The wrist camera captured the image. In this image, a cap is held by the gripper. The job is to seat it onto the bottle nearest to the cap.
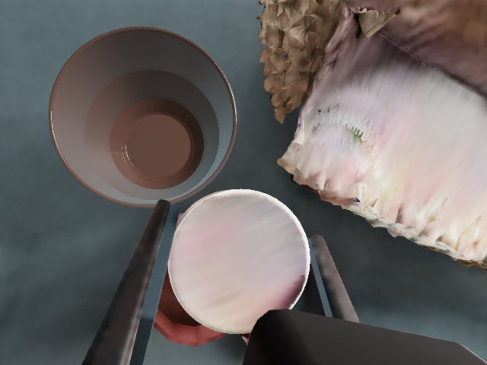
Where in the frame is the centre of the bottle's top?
x=196, y=294
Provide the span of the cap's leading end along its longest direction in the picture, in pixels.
125
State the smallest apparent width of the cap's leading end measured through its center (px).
121
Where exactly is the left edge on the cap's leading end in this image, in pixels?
x=169, y=253
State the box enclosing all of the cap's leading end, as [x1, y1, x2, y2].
[169, 189, 291, 313]
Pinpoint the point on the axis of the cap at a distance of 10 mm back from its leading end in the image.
x=237, y=256
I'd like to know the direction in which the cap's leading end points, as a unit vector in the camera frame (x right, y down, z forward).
[-0.17, 0.03, 0.98]
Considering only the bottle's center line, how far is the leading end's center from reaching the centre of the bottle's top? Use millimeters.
Hard to tell from nearly end-on: about 4 to 19 mm. A look from the side would settle it.
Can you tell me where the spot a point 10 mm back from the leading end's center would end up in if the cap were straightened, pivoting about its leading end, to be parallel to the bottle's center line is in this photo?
x=237, y=256
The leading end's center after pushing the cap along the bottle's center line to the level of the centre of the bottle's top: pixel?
x=229, y=248
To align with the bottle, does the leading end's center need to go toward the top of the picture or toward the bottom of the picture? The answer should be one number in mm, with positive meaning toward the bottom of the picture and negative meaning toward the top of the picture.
15.1
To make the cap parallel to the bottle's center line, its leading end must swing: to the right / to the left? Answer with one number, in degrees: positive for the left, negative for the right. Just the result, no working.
0
